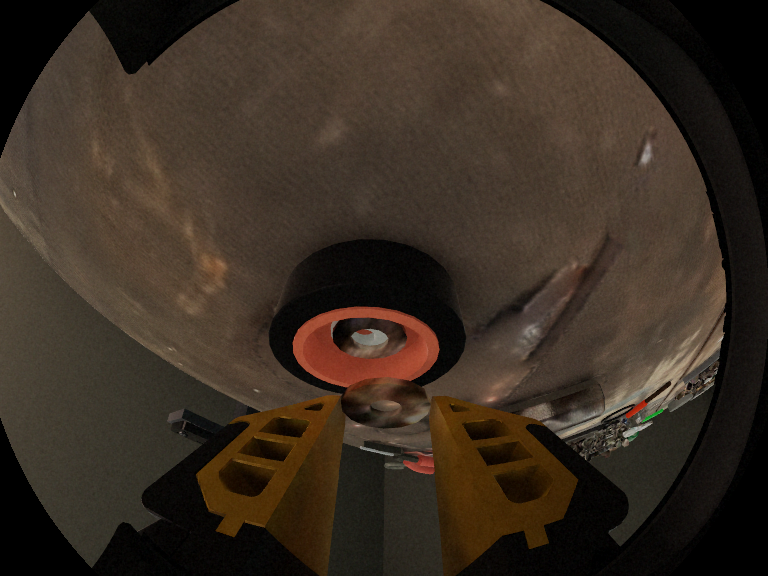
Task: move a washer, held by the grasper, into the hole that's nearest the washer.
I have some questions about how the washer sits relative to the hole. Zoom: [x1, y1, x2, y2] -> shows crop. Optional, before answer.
[270, 200, 580, 510]
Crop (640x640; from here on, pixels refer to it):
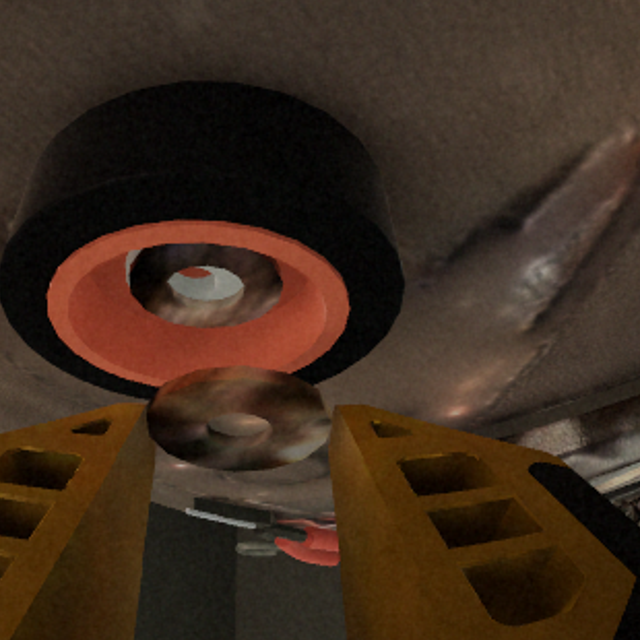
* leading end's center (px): (238, 419)
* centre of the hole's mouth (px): (195, 326)
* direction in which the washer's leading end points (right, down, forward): [0.01, -0.56, 0.83]
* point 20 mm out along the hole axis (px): (188, 437)
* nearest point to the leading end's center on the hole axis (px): (190, 402)
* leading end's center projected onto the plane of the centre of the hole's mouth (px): (239, 346)
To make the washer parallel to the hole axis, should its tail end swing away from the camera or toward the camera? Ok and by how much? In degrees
10.7 degrees away
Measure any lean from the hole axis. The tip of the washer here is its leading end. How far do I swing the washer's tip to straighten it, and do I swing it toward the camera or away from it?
10.7°, toward the camera
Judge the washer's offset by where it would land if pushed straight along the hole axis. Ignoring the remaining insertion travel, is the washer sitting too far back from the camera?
Yes.
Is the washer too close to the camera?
No.
